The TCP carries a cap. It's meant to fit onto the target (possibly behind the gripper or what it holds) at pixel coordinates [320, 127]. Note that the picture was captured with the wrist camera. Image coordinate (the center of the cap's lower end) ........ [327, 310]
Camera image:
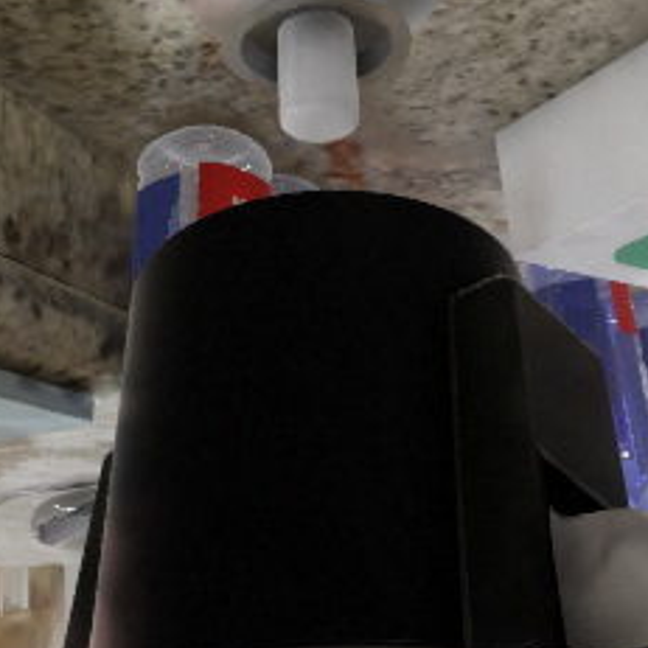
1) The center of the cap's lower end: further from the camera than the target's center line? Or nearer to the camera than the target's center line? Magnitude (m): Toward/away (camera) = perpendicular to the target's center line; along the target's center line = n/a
Nearer, 0.0034 m
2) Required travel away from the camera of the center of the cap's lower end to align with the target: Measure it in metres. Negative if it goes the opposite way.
+0.0034
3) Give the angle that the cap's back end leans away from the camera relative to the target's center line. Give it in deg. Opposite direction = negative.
-15
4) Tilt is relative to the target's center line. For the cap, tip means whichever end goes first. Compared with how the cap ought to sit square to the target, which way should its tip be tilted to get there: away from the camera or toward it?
Toward it
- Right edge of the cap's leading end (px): [522, 303]
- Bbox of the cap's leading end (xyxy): [131, 187, 523, 404]
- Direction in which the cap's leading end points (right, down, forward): [-0.01, -0.70, 0.71]
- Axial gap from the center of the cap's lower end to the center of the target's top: 0.0290 m
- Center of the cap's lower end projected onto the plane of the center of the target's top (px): [318, 117]
